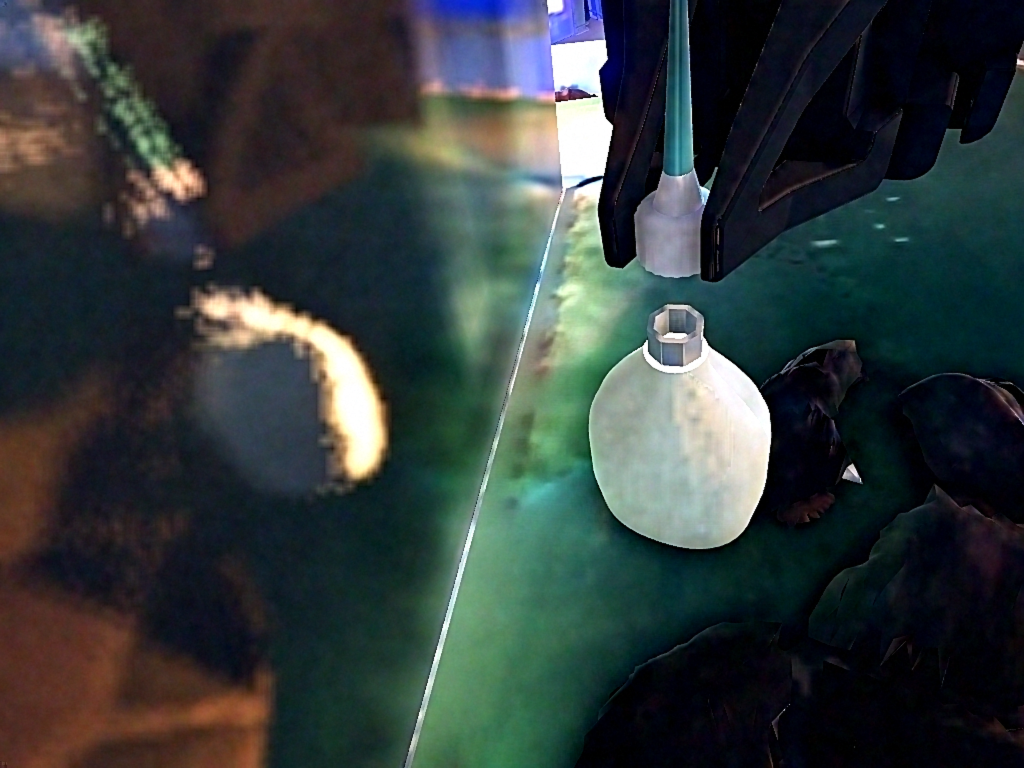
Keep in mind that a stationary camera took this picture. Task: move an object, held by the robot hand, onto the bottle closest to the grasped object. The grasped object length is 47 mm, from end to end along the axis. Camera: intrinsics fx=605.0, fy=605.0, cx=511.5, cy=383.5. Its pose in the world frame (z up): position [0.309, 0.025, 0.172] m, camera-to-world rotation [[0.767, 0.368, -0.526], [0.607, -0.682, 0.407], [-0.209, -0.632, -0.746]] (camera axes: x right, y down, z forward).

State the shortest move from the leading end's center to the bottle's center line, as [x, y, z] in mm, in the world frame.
[0.7, -2.6, 0.0]

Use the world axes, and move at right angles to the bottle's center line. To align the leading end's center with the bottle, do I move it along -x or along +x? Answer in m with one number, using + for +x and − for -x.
+0.0007

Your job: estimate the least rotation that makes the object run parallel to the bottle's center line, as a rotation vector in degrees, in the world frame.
[0, 0, 0]

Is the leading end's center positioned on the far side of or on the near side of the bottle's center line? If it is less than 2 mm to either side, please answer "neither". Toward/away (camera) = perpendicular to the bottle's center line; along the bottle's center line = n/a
Far side

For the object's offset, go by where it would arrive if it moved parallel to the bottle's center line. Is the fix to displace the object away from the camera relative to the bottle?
No

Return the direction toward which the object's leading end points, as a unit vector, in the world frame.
[-0.01, 0.00, -1.00]
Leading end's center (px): (678, 251)
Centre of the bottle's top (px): (675, 323)
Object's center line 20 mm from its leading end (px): (678, 160)
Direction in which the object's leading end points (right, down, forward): [0.20, 0.63, 0.75]
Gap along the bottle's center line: 0.0174 m
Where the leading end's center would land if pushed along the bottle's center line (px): (678, 314)
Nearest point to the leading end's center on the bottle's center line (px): (674, 260)
